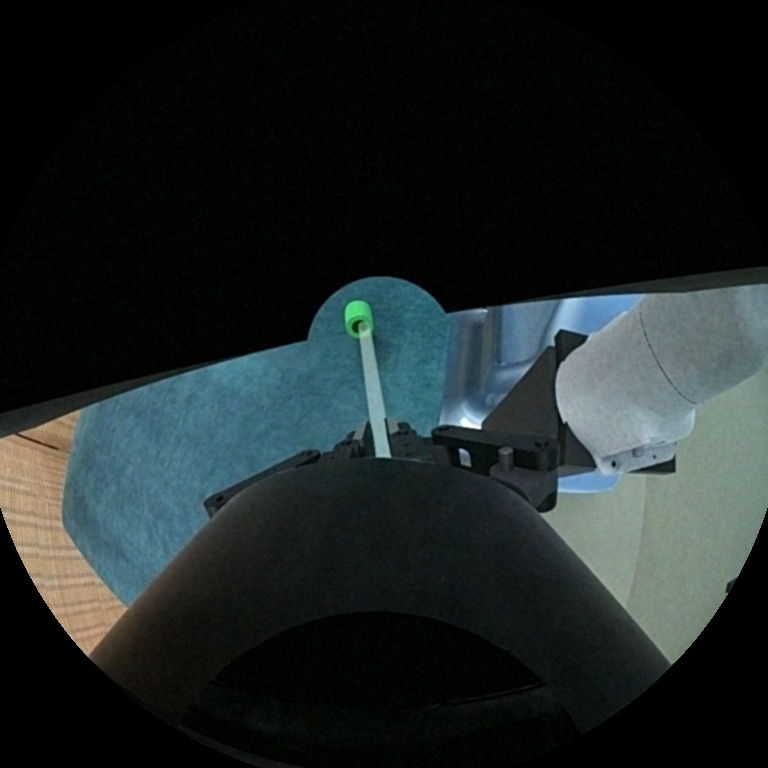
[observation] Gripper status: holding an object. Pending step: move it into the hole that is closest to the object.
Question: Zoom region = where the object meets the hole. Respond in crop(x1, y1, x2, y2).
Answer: crop(300, 280, 400, 380)
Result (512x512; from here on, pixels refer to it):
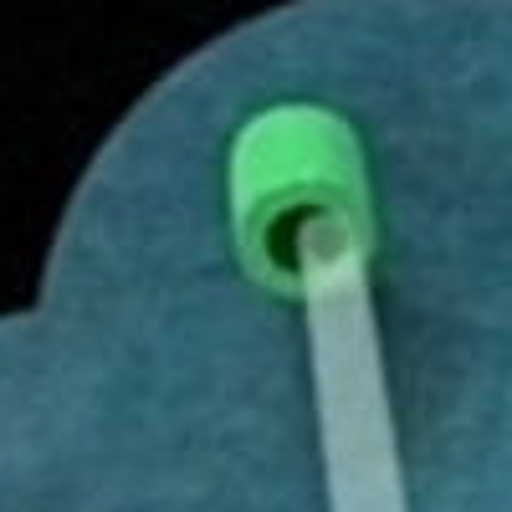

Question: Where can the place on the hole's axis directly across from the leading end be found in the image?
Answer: x=310, y=273

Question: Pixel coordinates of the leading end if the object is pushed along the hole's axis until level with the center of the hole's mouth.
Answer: x=323, y=202

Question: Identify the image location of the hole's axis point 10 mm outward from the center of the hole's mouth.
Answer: x=309, y=267

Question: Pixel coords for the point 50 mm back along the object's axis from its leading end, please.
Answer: x=353, y=407

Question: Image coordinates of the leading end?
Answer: x=328, y=235

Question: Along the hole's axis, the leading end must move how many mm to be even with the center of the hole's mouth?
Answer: 12.1 mm

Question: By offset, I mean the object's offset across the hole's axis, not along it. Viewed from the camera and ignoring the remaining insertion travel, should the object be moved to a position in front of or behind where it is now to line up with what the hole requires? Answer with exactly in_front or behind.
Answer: behind

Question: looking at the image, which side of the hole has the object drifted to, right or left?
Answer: right

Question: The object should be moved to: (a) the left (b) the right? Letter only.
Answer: a

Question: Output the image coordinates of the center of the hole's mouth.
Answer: x=305, y=239

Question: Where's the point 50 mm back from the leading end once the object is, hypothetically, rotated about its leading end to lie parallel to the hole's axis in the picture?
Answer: x=353, y=405
